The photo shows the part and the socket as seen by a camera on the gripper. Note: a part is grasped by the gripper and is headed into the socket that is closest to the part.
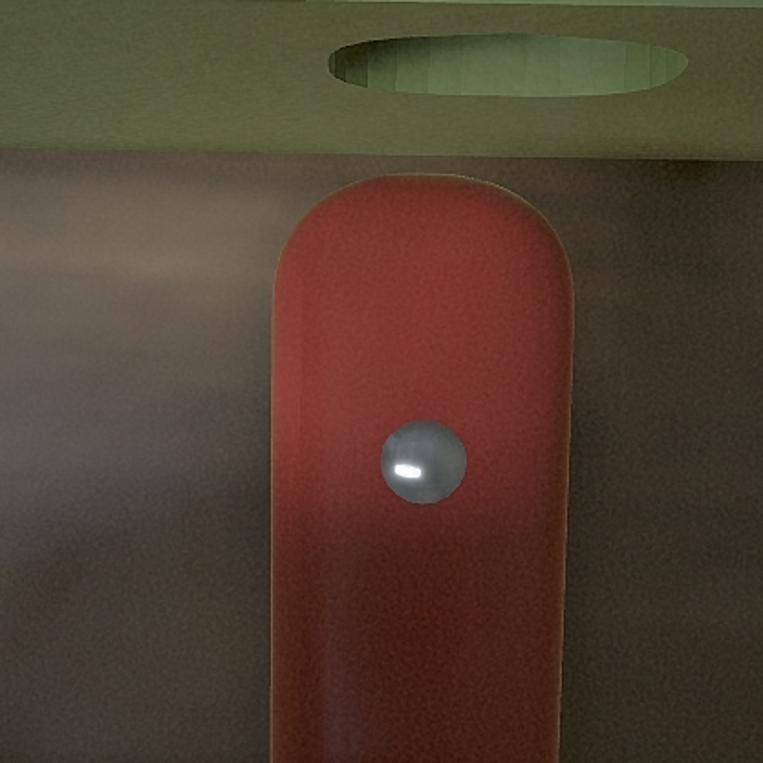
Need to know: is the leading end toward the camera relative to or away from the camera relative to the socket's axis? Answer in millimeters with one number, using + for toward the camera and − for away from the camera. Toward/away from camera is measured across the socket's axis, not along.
0

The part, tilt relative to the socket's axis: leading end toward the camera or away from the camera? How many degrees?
Away, 4°

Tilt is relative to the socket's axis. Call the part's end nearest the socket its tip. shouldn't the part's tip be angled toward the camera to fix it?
yes
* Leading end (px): [425, 179]
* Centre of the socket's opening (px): [505, 69]
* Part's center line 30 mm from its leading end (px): [414, 725]
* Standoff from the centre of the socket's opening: 6 mm
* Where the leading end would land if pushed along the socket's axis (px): [427, 67]
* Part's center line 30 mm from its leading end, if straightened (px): [416, 717]
